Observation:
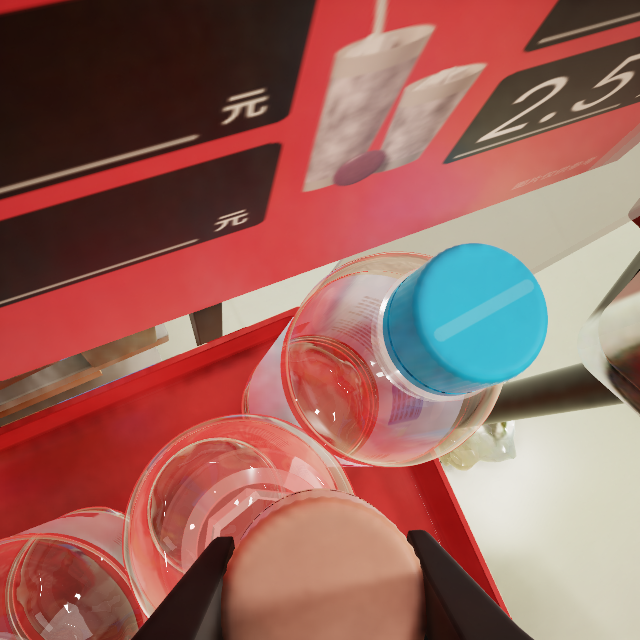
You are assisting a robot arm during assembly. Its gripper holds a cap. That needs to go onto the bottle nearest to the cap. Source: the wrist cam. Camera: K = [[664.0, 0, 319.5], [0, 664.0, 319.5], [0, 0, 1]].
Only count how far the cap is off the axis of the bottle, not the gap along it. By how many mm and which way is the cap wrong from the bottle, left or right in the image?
7 mm right

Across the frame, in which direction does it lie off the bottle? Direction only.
right

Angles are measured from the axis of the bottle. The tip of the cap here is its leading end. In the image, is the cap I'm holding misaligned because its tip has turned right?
Yes

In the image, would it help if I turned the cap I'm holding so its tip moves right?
No

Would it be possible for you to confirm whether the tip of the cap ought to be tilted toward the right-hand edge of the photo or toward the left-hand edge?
It ought to be tilted toward the left-hand edge.

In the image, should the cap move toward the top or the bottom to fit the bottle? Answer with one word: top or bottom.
top
